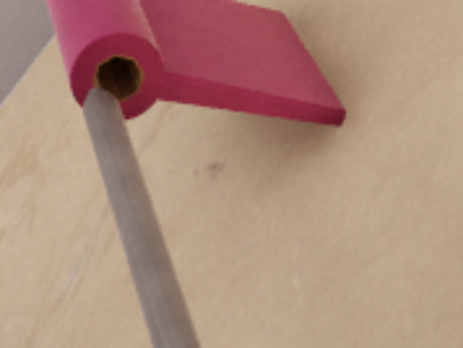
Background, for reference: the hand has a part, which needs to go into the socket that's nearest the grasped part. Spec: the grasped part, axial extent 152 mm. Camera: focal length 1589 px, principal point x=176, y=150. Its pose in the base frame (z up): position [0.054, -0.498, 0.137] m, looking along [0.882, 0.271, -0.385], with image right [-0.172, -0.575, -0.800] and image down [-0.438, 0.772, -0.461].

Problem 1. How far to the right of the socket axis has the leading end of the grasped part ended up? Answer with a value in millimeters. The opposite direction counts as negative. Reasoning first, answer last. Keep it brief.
Leading end at x=95, y=90, socket at x=118, y=78
Gap along the axis ≈ 3.2 mm
Pushed straight in, it lands at x=93, y=83
Its miss has a component of 25.6 px to the left
Scale that way ≈ 5.59 px/mm
Offset = 25.6 / 5.59 = 4.6 mm
Final answer: -4.6
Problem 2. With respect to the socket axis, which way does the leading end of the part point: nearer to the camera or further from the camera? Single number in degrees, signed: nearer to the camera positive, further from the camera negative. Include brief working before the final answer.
If it were straight, the part would be seen about 25° from end-on
It's seen about 30° from end-on
Its rear end leans 30 - 25 = 5° further from the camera, so its leading end points nearer to the camera
Final answer: 5
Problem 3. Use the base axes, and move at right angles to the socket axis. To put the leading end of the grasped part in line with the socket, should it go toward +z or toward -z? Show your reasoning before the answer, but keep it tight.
Move to the right ≈ 4.6 mm, along [0.00, -0.78, -0.63]
Move further from the camera ≈ 0.6 mm, along [0.00, 0.63, -0.78]
z: 4.6 × -0.63 + 0.6 × -0.78 = -3.4 mm
Final answer: -z
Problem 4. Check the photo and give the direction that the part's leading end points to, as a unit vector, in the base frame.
[1.00, -0.05, 0.07]
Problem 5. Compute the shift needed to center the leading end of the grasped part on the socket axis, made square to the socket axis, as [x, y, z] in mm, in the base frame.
[0.0, -3.2, -3.4]
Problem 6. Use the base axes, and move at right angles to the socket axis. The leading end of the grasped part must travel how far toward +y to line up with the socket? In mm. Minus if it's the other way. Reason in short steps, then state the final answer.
Move to the right ≈ 4.6 mm, along [0.00, -0.78, -0.63]
Move further from the camera ≈ 0.6 mm, along [0.00, 0.63, -0.78]
y: 4.6 × -0.78 + 0.6 × 0.63 = -3.2 mm
Final answer: -3.2
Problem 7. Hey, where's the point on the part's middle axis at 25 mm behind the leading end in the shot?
x=118, y=162
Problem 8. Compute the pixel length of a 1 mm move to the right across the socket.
5.6
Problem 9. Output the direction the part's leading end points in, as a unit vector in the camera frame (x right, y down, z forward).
[-0.19, -0.51, 0.84]
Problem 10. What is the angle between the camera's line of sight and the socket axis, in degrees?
25
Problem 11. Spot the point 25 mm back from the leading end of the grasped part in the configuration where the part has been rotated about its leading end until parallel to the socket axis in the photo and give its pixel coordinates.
x=114, y=152
